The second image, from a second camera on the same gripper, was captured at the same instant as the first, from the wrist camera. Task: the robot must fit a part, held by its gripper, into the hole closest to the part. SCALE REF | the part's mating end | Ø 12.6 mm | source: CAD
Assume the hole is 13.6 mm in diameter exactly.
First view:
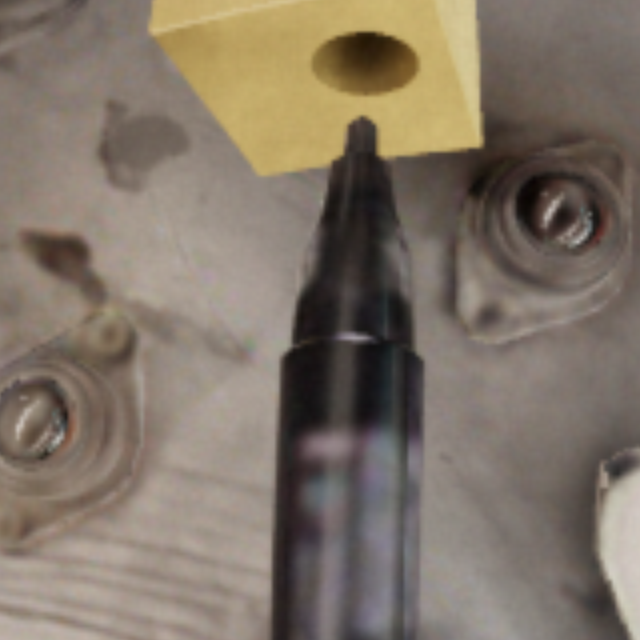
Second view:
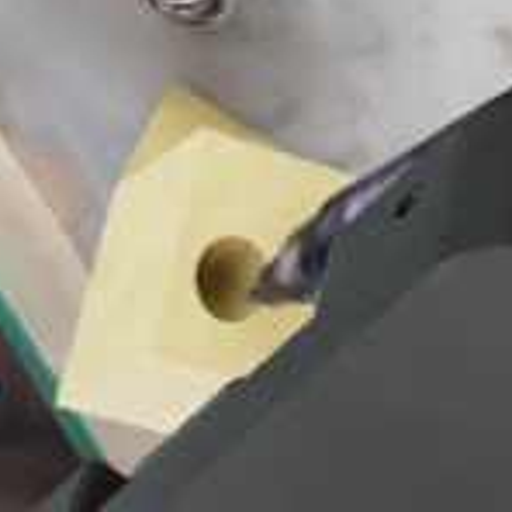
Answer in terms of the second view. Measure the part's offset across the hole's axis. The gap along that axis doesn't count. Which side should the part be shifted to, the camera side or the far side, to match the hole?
The far side, 5.9 mm.
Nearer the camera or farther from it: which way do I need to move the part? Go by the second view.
Farther from it.
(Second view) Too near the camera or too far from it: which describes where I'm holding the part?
Too near the camera.
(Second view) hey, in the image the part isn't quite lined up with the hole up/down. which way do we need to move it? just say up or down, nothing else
up
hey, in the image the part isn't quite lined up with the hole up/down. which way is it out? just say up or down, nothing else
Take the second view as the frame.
down
